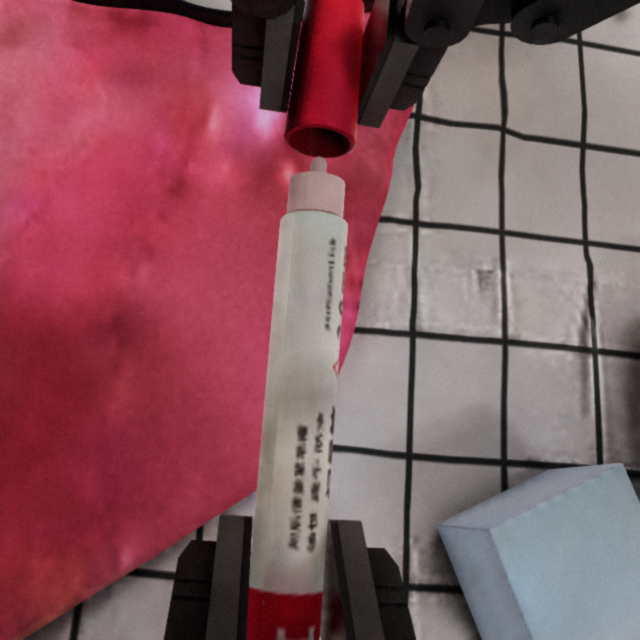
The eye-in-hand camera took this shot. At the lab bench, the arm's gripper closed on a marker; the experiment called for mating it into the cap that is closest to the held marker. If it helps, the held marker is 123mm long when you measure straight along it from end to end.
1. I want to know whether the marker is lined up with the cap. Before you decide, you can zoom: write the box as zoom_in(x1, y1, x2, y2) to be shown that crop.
zoom_in(170, 100, 420, 350)
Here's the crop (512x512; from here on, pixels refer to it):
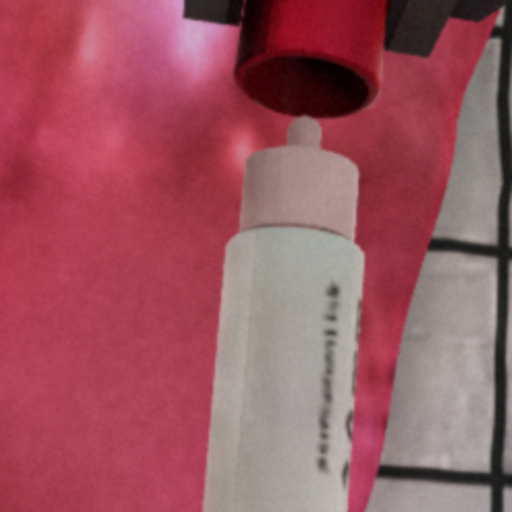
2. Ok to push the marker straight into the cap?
No. Tilt the marker's rear end 2.4 degrees towards the camera, pivoting on its leading end. Then guide it straight in.
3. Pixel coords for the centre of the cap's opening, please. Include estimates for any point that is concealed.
(306, 87)
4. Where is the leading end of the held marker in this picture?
(305, 116)
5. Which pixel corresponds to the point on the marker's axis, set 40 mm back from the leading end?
(278, 473)
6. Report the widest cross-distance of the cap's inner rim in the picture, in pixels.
125 px
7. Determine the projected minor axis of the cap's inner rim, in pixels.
59 px
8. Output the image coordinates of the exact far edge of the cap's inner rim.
(303, 115)
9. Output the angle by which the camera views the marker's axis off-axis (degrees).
66.5 degrees
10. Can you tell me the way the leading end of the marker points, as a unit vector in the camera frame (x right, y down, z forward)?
[0.07, -0.98, 0.19]
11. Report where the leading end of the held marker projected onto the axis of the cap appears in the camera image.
(303, 116)
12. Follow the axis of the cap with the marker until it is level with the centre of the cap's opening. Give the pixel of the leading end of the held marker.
(309, 87)
